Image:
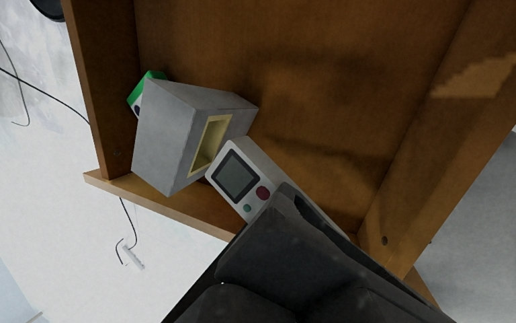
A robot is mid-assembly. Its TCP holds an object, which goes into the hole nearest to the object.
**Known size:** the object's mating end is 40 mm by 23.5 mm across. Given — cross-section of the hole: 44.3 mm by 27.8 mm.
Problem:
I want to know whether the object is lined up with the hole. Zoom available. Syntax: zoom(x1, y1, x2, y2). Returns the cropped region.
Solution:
zoom(130, 80, 290, 240)
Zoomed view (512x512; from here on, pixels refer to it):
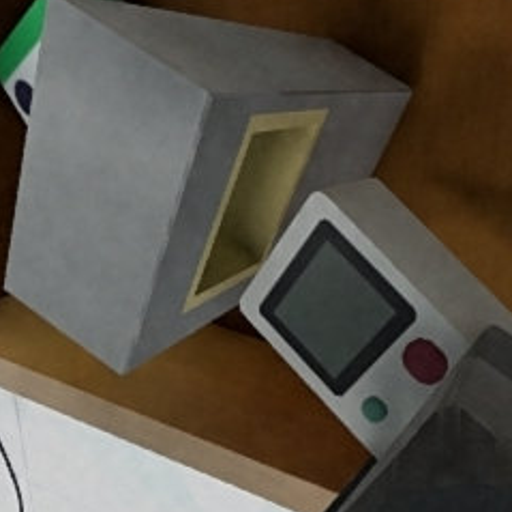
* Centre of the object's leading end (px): (304, 238)
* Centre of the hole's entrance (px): (257, 208)
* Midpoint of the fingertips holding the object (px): (450, 410)
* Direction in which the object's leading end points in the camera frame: [-0.70, -0.71, 0.12]
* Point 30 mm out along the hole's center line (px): (357, 275)
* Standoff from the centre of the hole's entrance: 13.8 mm
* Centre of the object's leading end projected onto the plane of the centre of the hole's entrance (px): (259, 208)
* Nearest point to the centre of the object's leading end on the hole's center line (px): (302, 238)
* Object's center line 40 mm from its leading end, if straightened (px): (441, 330)
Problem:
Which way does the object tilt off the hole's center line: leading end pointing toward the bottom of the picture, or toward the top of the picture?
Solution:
Up
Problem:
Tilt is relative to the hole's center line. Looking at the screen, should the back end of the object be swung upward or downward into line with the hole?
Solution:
upward
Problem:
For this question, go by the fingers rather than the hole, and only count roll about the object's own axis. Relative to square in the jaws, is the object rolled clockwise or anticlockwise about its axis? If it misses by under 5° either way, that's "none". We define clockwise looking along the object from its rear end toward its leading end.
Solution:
Anticlockwise
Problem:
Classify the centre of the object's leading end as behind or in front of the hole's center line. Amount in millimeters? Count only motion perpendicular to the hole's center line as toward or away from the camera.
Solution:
Behind, 0.8 mm
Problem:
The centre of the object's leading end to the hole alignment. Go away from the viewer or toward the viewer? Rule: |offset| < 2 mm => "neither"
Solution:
neither
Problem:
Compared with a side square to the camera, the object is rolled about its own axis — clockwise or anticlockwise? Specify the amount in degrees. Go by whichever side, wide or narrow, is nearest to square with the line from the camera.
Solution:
Anticlockwise, 36°
